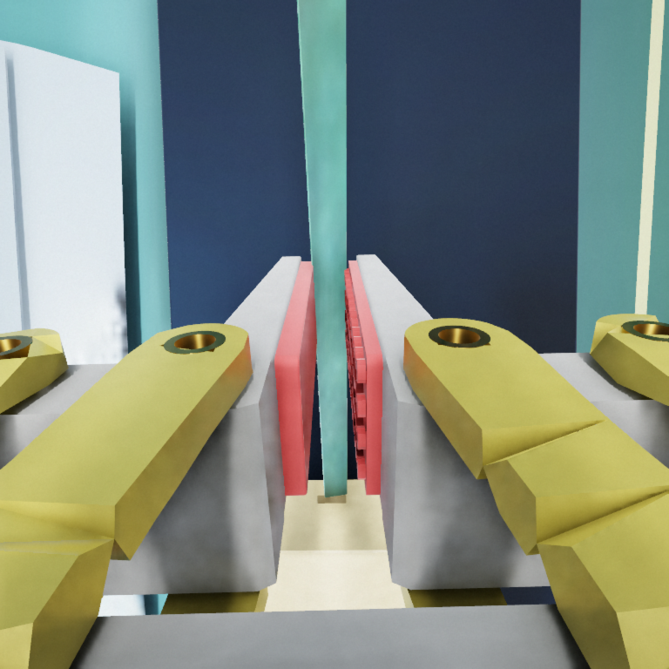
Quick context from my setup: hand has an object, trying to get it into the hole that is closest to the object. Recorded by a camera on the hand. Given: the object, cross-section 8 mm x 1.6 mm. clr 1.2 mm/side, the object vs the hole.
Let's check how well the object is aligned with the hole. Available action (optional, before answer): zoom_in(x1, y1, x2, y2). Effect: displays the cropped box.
zoom_in(280, 430, 380, 530)
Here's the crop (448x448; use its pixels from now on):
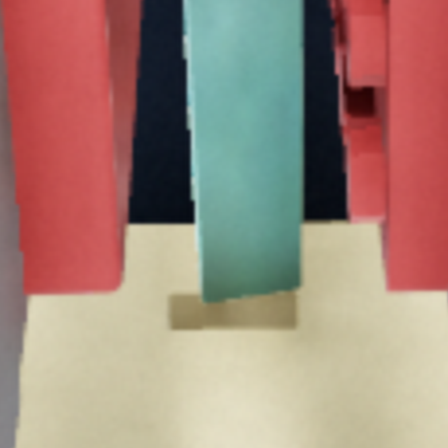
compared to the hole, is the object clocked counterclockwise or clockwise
counterclockwise
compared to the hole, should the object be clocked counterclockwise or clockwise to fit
clockwise
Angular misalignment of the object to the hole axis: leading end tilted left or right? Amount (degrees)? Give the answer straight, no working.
0.0°
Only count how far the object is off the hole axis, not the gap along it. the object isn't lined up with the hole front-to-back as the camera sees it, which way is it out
forward, toward the camera
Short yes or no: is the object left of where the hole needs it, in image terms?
No
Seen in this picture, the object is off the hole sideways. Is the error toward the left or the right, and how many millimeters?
Toward the right, 2 mm
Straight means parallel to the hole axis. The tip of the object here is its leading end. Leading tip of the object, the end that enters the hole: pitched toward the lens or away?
Away
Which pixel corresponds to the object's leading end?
(250, 288)
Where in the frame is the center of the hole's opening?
(232, 310)
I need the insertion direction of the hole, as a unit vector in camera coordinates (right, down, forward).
[0.03, 0.93, 0.37]
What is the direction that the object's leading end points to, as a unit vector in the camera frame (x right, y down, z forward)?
[0.02, 0.80, 0.60]
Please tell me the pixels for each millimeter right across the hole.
12.6
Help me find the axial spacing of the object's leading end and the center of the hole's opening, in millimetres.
3
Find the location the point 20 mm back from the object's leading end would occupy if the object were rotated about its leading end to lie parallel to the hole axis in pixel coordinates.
(243, 74)
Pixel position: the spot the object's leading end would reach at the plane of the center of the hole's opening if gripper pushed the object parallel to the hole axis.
(251, 316)
